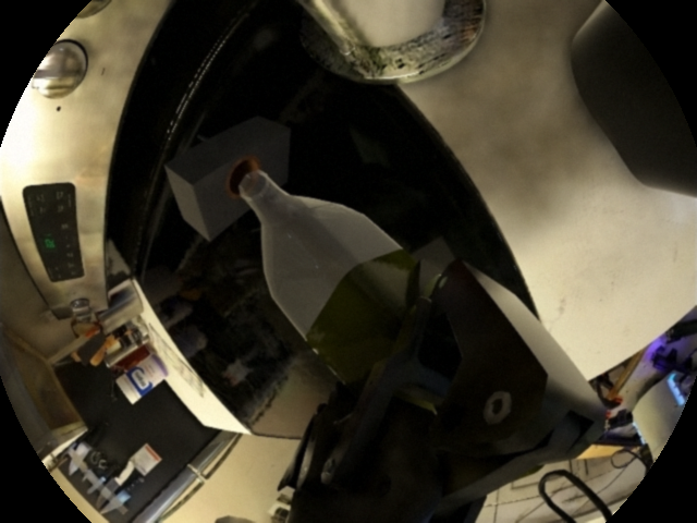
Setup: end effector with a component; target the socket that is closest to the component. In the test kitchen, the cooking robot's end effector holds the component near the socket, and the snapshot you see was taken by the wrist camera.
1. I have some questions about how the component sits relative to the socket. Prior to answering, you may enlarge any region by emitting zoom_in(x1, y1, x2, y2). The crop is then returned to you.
zoom_in(210, 70, 400, 260)
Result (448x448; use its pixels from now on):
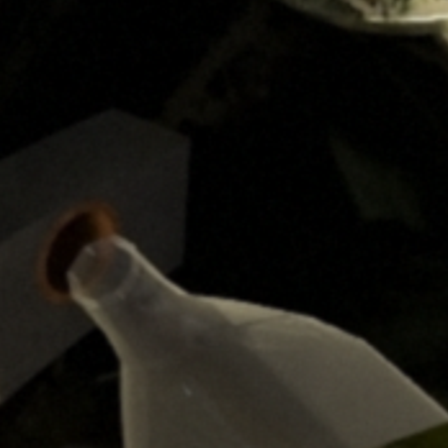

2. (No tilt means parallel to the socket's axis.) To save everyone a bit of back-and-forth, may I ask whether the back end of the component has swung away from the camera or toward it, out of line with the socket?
Toward

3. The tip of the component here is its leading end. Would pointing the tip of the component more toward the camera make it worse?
No

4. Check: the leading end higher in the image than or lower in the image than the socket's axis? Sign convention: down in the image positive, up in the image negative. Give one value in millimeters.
1

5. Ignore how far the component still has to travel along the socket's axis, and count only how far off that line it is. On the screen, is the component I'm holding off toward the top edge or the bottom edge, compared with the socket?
bottom

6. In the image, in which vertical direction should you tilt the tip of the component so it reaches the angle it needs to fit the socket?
Down

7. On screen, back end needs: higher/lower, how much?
Higher, 11°

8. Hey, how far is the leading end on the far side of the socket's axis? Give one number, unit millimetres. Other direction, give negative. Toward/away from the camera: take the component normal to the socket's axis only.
-4

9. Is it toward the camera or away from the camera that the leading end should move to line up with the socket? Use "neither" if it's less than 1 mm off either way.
away
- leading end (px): (102, 270)
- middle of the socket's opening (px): (80, 252)
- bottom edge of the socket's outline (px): (57, 292)
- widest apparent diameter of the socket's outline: 91 px
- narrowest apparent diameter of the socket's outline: 55 px
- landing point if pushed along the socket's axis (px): (72, 252)
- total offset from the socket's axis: 4 mm
